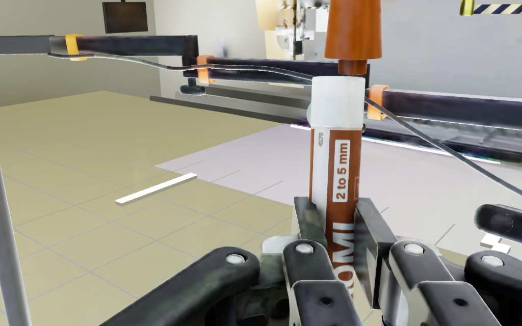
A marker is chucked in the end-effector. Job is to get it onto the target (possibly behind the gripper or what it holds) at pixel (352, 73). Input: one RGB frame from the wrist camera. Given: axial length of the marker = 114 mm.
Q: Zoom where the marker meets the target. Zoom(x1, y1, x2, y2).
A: zoom(270, 60, 410, 200)
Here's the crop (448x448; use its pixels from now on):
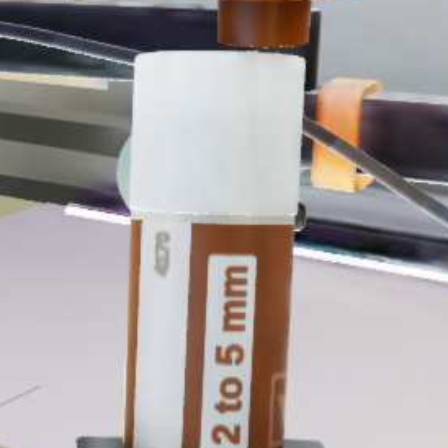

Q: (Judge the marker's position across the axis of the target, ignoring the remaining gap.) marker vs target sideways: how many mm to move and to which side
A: 4.4 mm, right

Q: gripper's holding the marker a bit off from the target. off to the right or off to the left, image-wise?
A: to the left

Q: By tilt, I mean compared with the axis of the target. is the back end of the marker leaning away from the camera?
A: no

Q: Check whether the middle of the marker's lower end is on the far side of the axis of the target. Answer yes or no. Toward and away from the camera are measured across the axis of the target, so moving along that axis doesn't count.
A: Yes

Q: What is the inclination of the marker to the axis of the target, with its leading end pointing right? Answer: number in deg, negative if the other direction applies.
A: 0

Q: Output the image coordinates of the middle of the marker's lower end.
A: [219, 56]

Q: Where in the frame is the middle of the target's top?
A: [262, 41]

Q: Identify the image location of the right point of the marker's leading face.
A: [305, 58]

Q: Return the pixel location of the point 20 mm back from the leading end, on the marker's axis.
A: [211, 244]

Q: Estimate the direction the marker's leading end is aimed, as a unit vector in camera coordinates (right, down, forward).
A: [0.03, -0.99, -0.11]

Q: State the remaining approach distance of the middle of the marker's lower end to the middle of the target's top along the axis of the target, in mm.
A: 2.1 mm

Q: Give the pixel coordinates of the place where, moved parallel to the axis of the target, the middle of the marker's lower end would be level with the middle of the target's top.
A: [220, 37]
